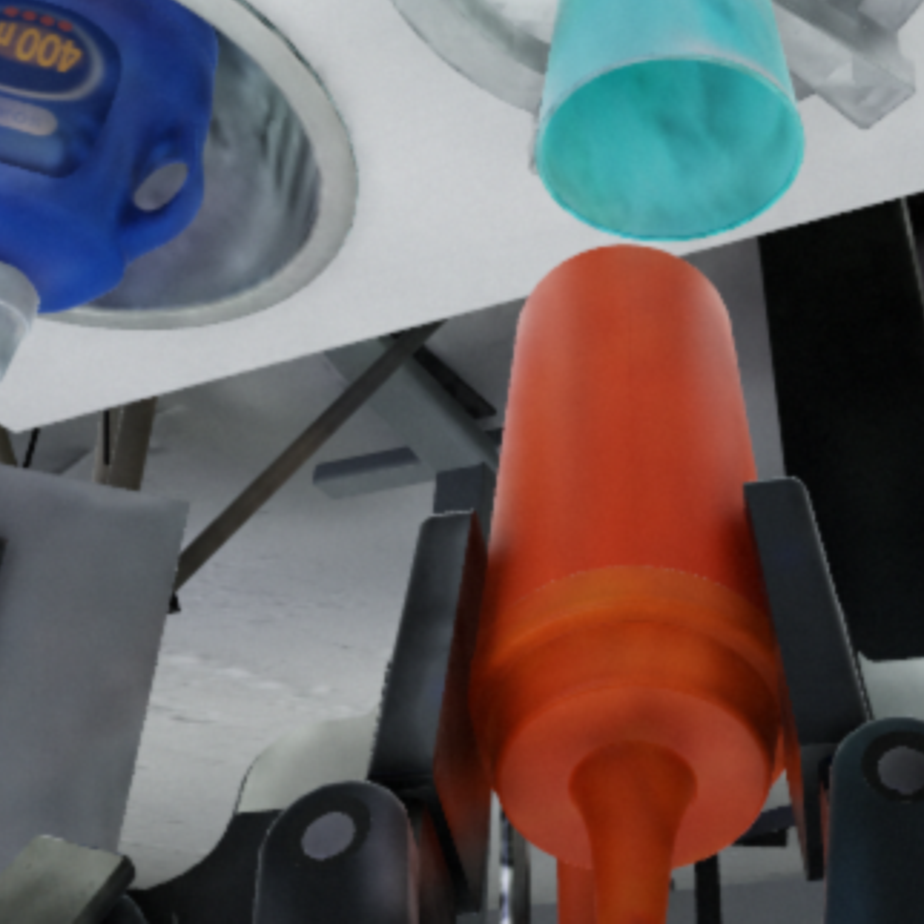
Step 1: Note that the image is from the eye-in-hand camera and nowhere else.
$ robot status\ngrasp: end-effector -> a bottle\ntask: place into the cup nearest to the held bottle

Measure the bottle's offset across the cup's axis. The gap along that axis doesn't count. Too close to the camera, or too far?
Too far.
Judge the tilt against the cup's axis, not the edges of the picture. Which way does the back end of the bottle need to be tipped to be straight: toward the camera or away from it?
The back end needs to be tipped away from the camera.
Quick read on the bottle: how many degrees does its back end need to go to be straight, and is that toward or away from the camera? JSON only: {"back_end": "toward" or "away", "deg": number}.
{"back_end": "away", "deg": 26}
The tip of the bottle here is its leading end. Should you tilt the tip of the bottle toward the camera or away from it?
toward
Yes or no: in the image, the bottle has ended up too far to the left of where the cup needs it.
Yes
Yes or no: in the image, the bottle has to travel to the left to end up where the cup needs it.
No
